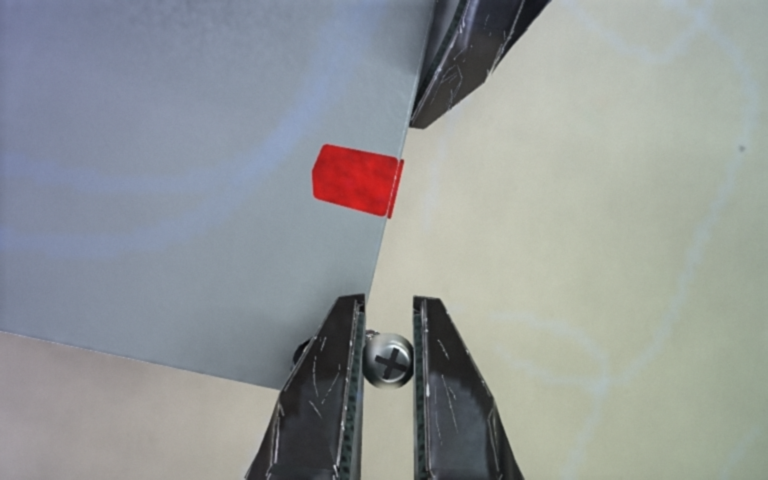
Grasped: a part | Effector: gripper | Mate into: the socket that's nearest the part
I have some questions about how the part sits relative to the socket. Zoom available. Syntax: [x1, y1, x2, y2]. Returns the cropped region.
[240, 200, 520, 480]
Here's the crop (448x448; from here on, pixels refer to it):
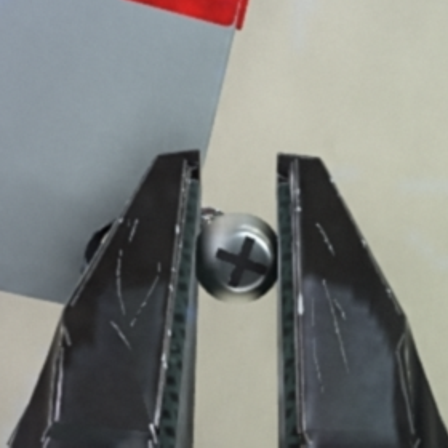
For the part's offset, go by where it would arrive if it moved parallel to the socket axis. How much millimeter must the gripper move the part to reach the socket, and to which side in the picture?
7.6 mm to the left
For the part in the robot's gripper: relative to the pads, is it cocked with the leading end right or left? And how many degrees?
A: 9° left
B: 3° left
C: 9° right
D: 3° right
A
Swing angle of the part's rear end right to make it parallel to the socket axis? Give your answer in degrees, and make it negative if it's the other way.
0
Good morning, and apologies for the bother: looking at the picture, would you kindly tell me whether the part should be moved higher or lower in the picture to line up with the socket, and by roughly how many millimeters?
Lower, by 3.5 mm
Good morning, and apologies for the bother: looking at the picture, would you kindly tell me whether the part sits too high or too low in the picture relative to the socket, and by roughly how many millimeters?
Too high, by 3.5 mm
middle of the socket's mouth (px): (125, 263)
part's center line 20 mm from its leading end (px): (234, 255)
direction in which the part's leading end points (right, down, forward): [-0.13, 0.01, 0.99]
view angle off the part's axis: 9°
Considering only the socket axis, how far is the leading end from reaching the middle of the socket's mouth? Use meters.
Hard to tell from nearly end-on: about 0.0000 to 0.0120 m. A side view would settle it.
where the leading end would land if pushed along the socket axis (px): (204, 225)
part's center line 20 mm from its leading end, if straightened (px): (232, 256)
